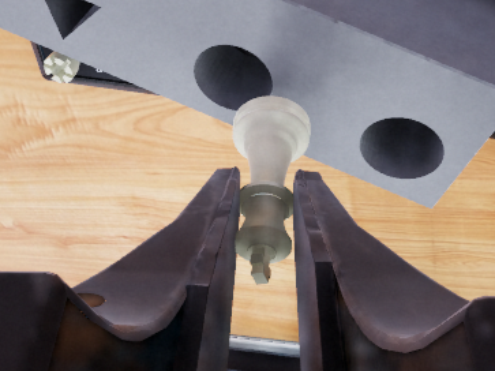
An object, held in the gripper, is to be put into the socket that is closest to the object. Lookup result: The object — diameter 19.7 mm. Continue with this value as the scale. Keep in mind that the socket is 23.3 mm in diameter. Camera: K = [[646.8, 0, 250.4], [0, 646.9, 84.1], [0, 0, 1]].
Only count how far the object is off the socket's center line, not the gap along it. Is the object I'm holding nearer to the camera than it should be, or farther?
It's nearer than it should be.

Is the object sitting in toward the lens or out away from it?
in

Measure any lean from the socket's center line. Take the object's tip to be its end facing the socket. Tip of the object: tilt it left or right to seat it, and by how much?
Right by 11°

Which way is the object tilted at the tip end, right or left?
Left

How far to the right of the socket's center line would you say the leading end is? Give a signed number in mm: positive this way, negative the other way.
14.6

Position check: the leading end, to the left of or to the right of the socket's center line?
right

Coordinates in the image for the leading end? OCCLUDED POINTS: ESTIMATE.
(271, 124)

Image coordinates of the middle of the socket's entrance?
(232, 79)

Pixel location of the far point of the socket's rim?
(221, 106)

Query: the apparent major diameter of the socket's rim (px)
82

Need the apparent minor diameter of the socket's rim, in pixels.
61

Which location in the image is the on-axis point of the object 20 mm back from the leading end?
(267, 182)

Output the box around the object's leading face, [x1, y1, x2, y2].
[233, 95, 310, 151]

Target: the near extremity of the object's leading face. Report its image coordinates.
(284, 96)

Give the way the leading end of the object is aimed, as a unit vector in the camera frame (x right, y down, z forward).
[0.08, -0.63, 0.77]

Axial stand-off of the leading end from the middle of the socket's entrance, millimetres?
17.4 mm

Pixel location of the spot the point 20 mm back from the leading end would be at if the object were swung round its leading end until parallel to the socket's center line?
(250, 180)

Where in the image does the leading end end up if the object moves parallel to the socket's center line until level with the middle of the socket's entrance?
(287, 83)
